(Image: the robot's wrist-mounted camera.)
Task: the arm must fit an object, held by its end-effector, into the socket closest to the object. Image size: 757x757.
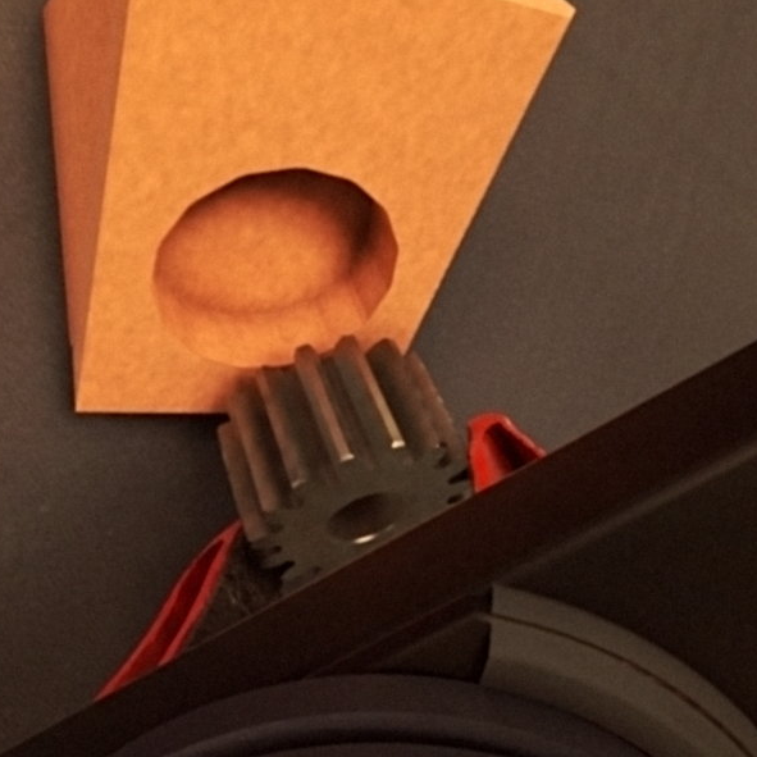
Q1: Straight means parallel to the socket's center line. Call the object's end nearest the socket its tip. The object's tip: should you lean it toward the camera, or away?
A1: away
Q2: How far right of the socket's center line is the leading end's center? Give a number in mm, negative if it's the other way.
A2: +0.1
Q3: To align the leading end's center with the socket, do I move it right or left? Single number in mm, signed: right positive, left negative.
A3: -0.1
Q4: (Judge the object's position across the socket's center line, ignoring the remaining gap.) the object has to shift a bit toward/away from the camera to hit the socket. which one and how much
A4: toward, 29.8 mm
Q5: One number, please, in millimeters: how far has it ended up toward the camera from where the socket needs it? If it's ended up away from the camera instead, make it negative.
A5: -29.8 mm
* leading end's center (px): [324, 410]
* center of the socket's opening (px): [279, 278]
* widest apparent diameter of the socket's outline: 251 px
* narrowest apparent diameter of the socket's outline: 192 px
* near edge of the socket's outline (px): [243, 175]
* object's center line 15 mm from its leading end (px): [348, 472]
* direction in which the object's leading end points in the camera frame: [-0.32, -0.72, 0.62]
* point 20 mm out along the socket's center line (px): [306, 359]
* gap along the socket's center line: 7.0 mm
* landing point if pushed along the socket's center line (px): [315, 385]
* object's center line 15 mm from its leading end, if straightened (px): [345, 471]
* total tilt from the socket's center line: 3.6°
